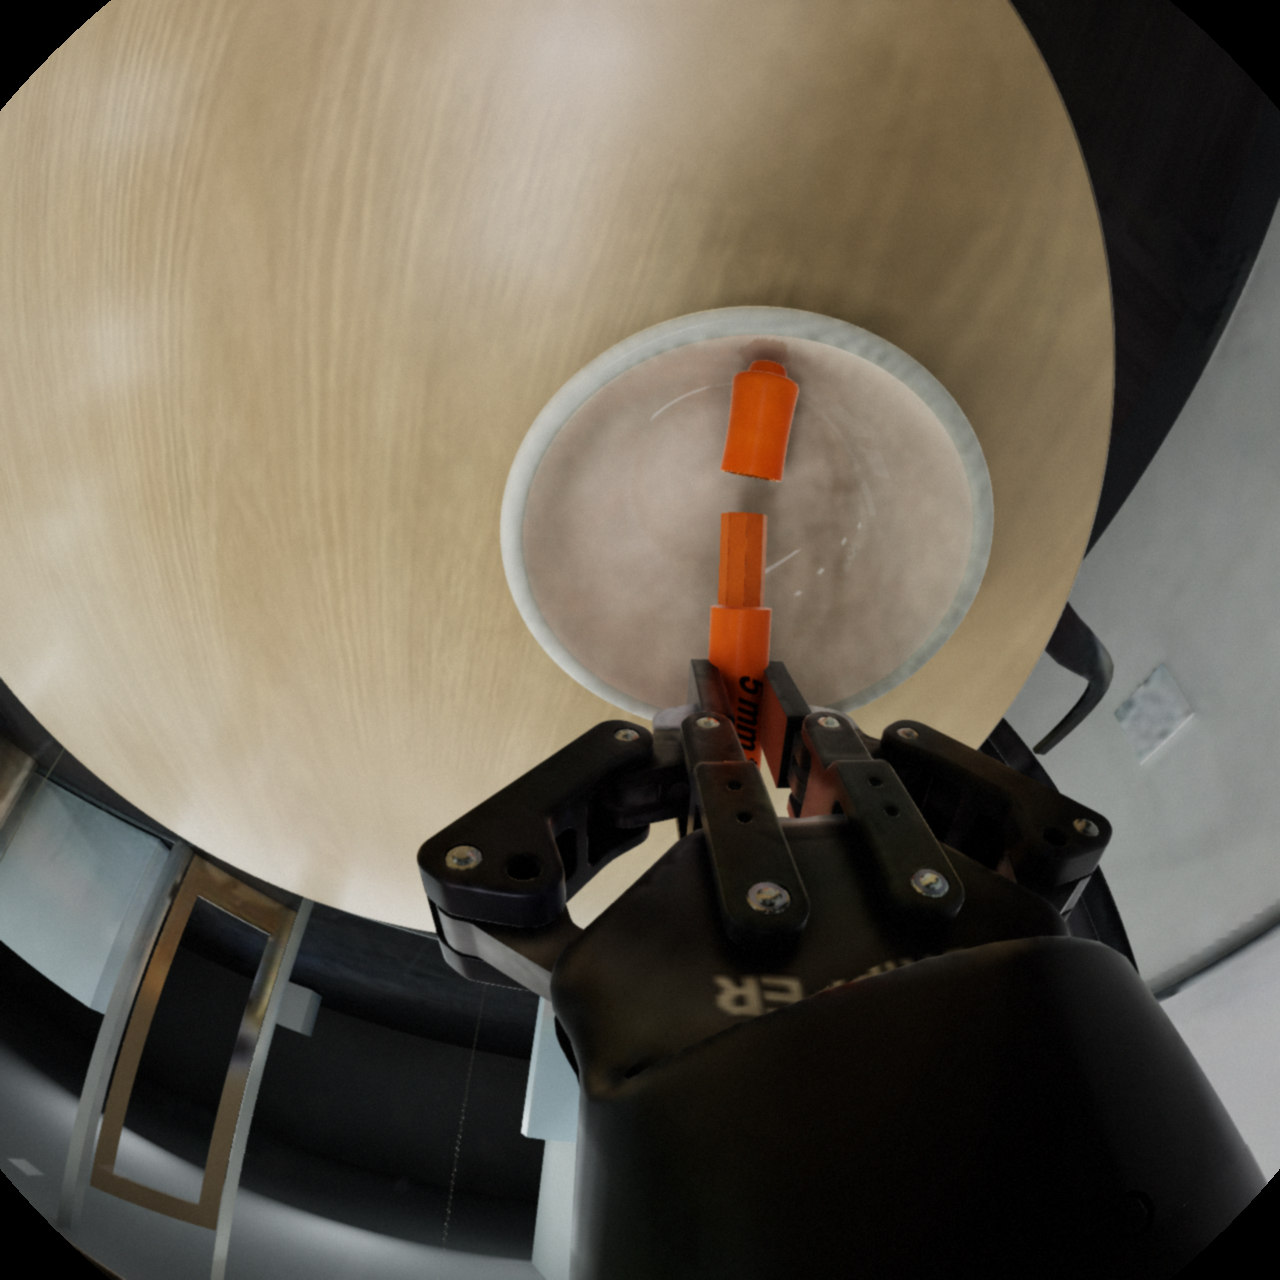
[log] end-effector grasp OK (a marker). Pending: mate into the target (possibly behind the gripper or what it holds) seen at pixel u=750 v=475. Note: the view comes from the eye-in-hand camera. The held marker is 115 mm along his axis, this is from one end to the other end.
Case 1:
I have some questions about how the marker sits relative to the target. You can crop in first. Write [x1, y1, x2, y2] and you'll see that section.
[630, 430, 840, 640]
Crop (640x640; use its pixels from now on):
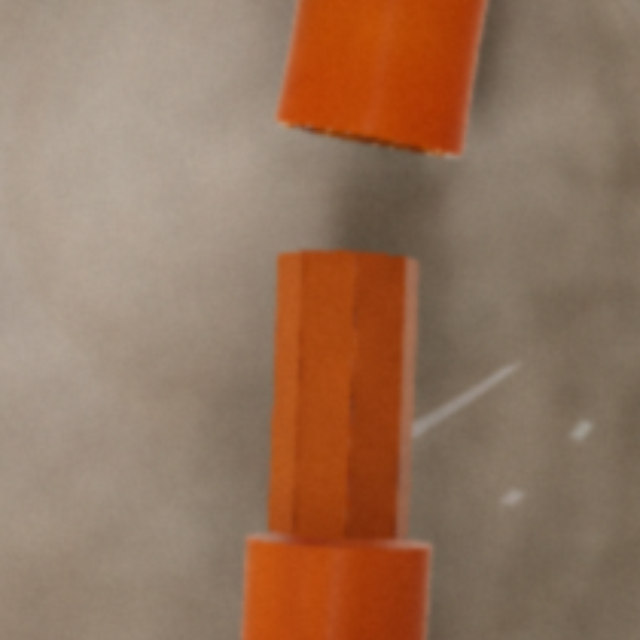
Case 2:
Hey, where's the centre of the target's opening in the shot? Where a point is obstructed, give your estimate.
[368, 139]
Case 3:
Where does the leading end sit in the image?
[348, 257]
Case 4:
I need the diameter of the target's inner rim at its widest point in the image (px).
162 px
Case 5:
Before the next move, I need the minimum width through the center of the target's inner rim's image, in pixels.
7 px
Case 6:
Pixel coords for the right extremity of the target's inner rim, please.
[449, 155]
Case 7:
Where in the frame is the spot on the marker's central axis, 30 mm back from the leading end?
[336, 571]
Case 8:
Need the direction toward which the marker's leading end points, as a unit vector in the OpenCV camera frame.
[0.03, -0.99, -0.14]
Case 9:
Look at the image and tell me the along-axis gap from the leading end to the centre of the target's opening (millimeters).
11 mm
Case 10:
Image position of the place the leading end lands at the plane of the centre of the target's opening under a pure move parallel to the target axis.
[368, 142]
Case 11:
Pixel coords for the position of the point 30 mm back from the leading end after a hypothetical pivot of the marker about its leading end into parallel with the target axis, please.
[291, 560]
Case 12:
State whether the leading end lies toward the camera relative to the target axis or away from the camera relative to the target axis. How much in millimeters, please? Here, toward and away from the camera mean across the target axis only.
Can't tell exactly from this view: somewhere between 4 mm toward and 24 mm away. A closer look or another angle would help.
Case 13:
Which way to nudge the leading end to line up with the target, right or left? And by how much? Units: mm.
0 mm
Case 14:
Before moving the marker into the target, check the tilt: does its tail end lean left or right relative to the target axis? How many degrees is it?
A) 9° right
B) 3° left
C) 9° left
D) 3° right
A
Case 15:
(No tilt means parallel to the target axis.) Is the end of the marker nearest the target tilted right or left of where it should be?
left
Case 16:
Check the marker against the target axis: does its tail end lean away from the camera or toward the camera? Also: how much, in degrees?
toward, 7°
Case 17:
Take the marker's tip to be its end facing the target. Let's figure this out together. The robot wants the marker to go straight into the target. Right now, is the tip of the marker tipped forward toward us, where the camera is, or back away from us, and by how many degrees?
Back away from us, 7 degrees.
